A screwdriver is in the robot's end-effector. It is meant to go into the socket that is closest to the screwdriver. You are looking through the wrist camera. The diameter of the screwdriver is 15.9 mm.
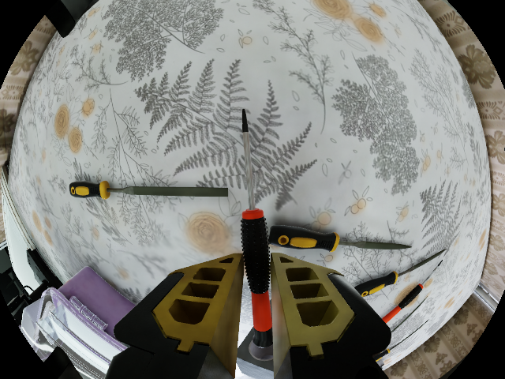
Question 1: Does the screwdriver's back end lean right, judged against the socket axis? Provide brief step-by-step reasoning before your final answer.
Leading end at [264, 340]
50 mm back along its center line: [259, 286]
If it were straight, that would be at [257, 296]
The difference has a component of 3.7 px right
At about 1.85 px/mm, that's 3.7 / 1.85 = 2.0 mm
Its back end leans asin(2.0 / 50) = 2° that way, so its leading end points left
Answer: yes
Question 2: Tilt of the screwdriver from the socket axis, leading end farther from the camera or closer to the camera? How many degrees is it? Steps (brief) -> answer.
If it were straight, the screwdriver would be seen about 29° from end-on
It's seen about 38° from end-on
Its back end leans 38 - 29 = 9° farther from the camera, so its leading end points closer to the camera
Answer: closer, 9°
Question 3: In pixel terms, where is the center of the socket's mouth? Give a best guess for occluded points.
[265, 347]
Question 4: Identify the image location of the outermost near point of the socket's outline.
[267, 359]
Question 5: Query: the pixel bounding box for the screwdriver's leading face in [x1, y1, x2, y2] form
[252, 332, 275, 348]
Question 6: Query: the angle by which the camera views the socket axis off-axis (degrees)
27°
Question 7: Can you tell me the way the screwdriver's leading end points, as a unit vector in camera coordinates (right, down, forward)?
[0.09, 0.99, 0.09]
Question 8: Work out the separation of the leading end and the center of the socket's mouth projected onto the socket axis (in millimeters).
8.0 mm
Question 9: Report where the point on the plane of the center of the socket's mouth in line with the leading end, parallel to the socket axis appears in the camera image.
[265, 345]
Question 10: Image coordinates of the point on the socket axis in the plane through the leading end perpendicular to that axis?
[264, 342]
